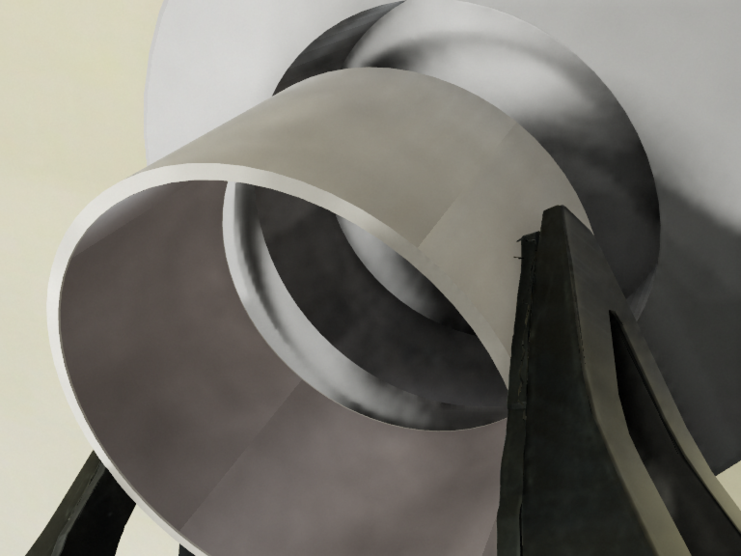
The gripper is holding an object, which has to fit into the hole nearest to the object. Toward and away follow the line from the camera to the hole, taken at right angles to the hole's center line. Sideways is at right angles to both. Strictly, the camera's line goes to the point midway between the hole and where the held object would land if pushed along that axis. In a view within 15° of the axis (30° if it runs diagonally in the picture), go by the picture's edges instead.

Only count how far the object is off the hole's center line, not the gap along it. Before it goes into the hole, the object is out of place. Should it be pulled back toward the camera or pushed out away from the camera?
Pulled back
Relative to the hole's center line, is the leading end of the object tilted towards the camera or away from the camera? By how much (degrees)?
away, 0.3°
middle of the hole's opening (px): (434, 224)
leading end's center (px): (389, 274)
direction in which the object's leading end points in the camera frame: [0.39, -0.46, 0.80]
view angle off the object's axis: 36.0°
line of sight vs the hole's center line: 31.2°
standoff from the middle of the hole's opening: 4 mm
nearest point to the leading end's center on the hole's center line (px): (426, 231)
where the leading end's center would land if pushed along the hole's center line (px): (397, 266)
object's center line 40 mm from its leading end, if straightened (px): (280, 380)
